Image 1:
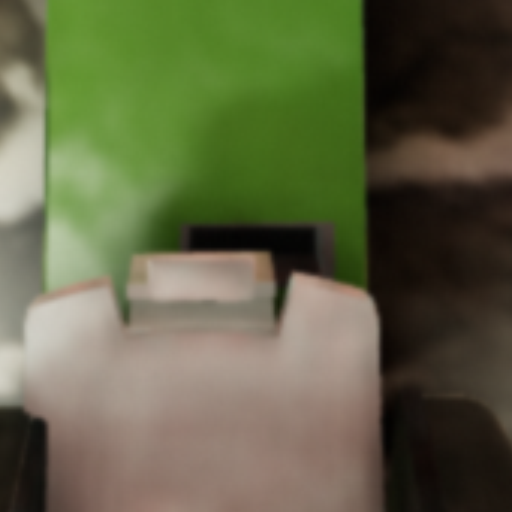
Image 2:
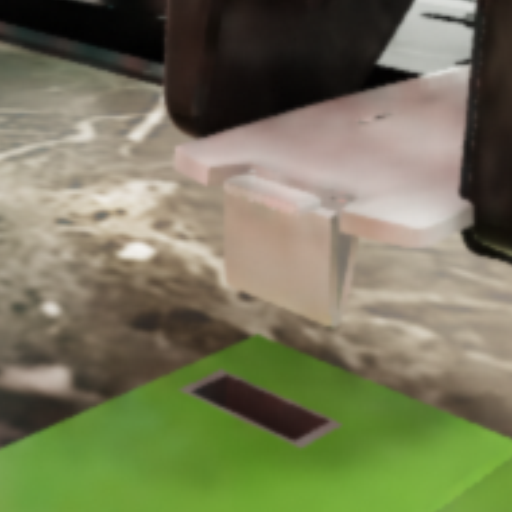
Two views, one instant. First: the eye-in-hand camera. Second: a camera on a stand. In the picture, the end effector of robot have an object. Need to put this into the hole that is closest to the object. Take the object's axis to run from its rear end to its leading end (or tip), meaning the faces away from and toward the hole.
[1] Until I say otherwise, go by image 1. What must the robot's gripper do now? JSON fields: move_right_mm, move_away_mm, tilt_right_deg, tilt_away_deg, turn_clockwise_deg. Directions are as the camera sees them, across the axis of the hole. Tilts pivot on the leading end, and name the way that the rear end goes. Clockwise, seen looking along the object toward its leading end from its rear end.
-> {"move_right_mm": 4.6, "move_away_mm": 4.0, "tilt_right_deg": 1, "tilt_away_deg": 1, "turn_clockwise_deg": 1}
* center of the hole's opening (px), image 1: (257, 254)
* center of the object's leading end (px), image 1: (201, 261)
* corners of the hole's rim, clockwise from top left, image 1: (191, 228), (323, 226), (323, 281), (191, 282)
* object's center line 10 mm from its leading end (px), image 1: (201, 314)
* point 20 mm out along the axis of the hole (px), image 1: (276, 361)
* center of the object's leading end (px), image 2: (283, 304)
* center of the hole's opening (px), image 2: (258, 406)
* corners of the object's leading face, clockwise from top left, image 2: (223, 287), (241, 280), (345, 322), (328, 331)
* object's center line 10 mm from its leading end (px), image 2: (289, 177)
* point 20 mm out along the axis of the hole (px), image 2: (267, 166)
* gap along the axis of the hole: 11.0 mm
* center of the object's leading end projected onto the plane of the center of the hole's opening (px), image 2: (277, 444)
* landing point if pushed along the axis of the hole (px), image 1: (198, 213)
